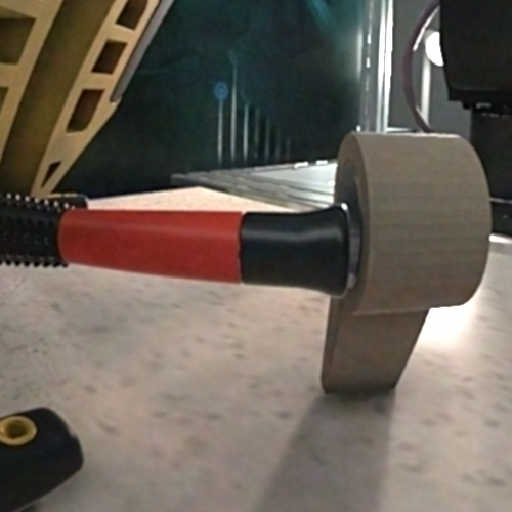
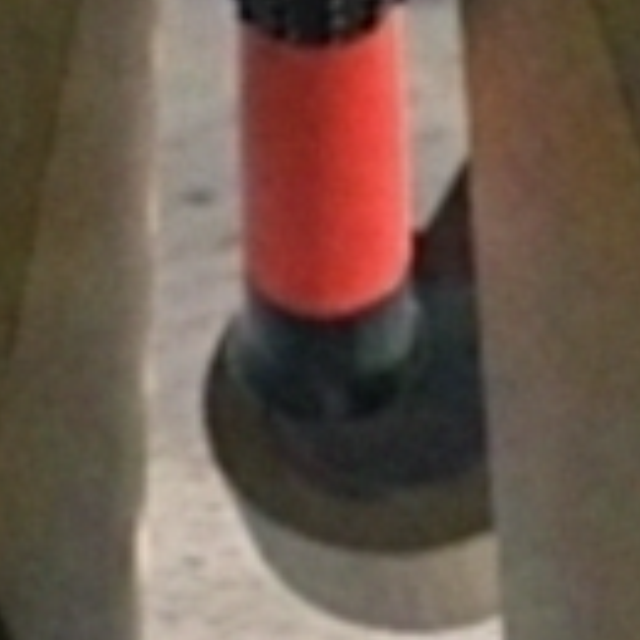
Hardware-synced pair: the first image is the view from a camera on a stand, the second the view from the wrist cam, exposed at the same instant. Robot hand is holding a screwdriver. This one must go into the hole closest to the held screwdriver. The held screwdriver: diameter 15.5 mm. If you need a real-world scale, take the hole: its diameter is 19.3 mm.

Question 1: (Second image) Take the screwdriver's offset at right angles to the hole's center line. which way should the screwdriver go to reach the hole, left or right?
right
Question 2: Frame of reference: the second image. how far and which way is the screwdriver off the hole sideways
4.8 mm left
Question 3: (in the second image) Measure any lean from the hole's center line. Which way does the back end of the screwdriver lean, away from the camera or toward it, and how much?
Toward the camera, 2 degrees.
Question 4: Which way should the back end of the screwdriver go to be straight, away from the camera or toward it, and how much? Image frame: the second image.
Away from the camera, 2 degrees.
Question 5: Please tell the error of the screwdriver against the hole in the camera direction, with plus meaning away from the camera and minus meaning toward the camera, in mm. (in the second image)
+4.3 mm
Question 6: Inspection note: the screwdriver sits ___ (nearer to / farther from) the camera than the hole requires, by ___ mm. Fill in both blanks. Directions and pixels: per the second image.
Farther from, 4.3 mm
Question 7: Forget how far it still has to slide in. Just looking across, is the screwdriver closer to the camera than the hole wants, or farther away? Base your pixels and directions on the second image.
farther away
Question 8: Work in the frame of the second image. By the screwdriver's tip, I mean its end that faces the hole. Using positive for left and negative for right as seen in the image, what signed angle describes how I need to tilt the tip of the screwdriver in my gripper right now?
-7°
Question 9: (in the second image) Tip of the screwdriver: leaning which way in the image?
Left
